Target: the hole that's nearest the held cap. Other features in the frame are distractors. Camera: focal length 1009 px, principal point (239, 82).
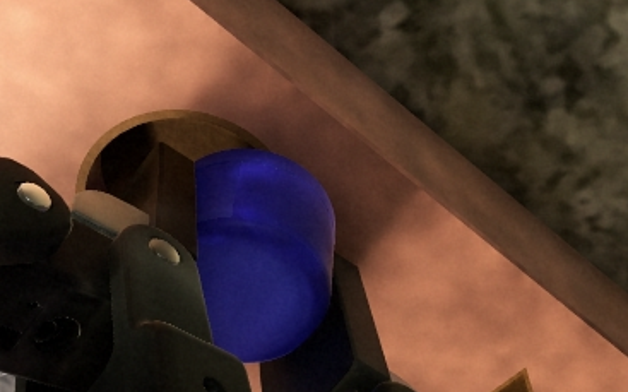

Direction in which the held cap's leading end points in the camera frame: [0.10, -0.45, 0.89]
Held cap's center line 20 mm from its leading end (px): (236, 293)
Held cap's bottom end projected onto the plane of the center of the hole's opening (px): (248, 220)
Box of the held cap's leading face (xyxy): [162, 147, 335, 290]
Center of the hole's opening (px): (184, 207)
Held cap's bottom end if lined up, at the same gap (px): (183, 209)
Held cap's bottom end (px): (248, 221)
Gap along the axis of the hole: 0.6 mm
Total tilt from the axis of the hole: 1°
